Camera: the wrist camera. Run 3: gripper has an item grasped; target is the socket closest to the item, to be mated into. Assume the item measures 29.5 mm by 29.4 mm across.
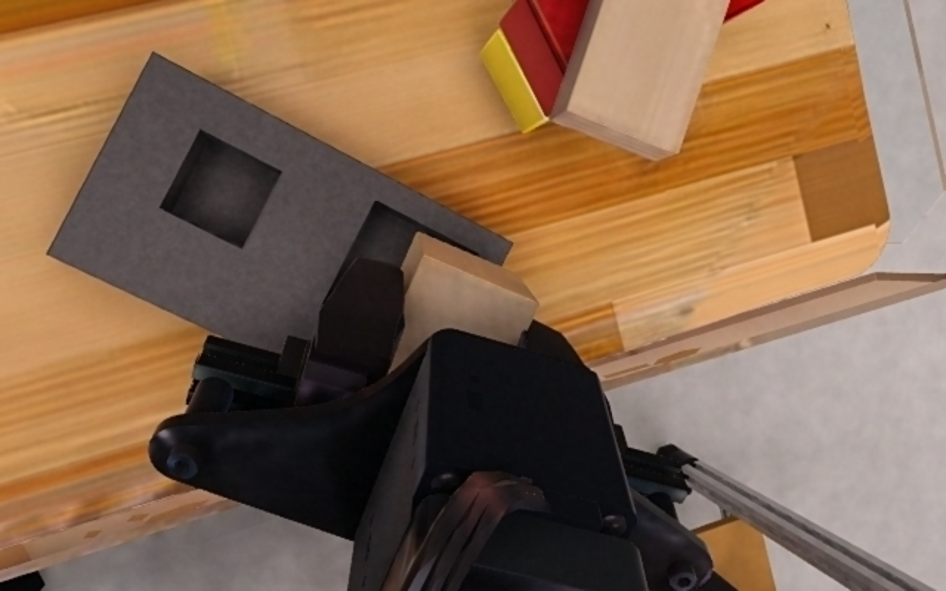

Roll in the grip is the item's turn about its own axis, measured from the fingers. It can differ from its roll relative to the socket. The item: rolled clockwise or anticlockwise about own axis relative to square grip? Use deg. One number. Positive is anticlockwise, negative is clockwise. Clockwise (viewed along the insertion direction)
-6

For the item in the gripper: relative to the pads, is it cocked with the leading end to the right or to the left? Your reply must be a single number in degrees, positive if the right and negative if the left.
0

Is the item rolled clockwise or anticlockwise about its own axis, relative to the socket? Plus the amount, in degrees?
4 deg anticlockwise

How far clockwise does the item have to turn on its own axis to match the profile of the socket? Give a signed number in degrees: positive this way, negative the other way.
4

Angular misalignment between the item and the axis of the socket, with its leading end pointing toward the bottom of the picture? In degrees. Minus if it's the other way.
-12

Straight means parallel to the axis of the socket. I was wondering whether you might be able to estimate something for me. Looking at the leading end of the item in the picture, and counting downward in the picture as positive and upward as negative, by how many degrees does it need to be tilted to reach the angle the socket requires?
+12°

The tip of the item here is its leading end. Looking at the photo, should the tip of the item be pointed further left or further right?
It should be pointed further left.

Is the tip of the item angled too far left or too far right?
Too far right

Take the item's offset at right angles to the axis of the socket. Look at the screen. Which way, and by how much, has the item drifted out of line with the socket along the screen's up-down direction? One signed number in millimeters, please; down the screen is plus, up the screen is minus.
+5.6 mm

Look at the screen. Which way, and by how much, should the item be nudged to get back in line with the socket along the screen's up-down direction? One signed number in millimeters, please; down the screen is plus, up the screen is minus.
-5.6 mm
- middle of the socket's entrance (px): [401, 280]
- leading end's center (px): [445, 302]
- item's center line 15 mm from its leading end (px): [450, 318]
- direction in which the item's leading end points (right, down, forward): [-0.12, -0.26, 0.96]

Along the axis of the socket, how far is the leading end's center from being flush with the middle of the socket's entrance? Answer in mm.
Unclear when looking along the axis: probably 0 to 23 mm. A look from the side would settle it.
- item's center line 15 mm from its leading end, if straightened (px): [454, 306]
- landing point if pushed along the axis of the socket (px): [441, 300]
